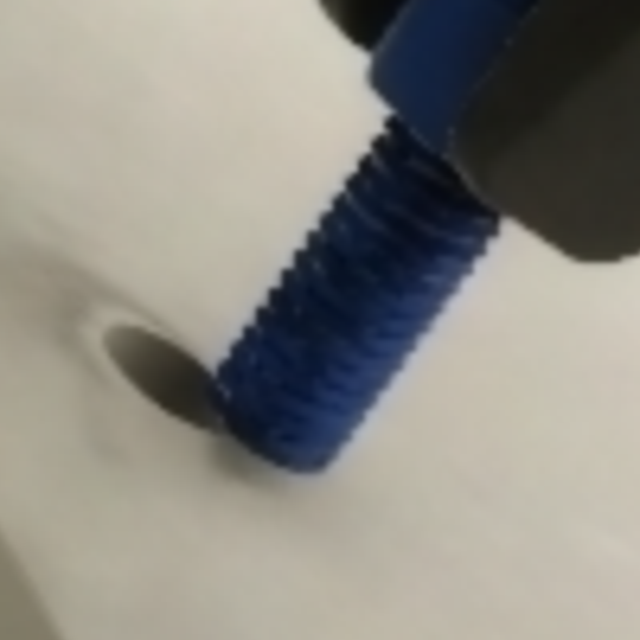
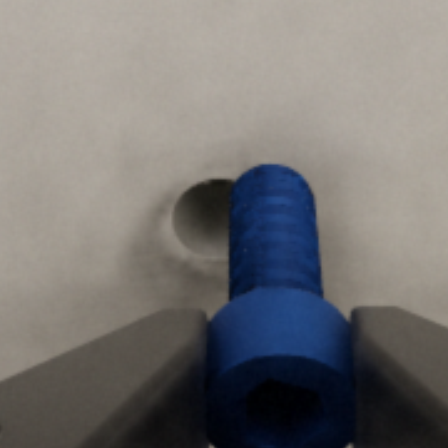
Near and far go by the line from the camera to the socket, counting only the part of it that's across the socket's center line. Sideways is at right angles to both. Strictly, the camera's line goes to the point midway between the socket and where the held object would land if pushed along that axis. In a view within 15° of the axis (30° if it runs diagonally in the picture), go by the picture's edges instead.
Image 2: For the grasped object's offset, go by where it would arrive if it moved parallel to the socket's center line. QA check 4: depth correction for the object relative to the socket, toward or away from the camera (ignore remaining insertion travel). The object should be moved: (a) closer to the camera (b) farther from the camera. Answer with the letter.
b

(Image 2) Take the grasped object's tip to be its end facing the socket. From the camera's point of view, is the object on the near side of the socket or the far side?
The near side.

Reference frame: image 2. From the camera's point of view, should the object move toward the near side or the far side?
Toward the far side.

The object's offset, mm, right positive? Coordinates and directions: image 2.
5.1 mm

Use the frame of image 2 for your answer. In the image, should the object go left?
Yes

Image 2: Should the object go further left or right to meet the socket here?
left

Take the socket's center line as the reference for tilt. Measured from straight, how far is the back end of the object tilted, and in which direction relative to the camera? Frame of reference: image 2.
4.0°, away from the camera

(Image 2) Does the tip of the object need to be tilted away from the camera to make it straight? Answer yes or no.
yes
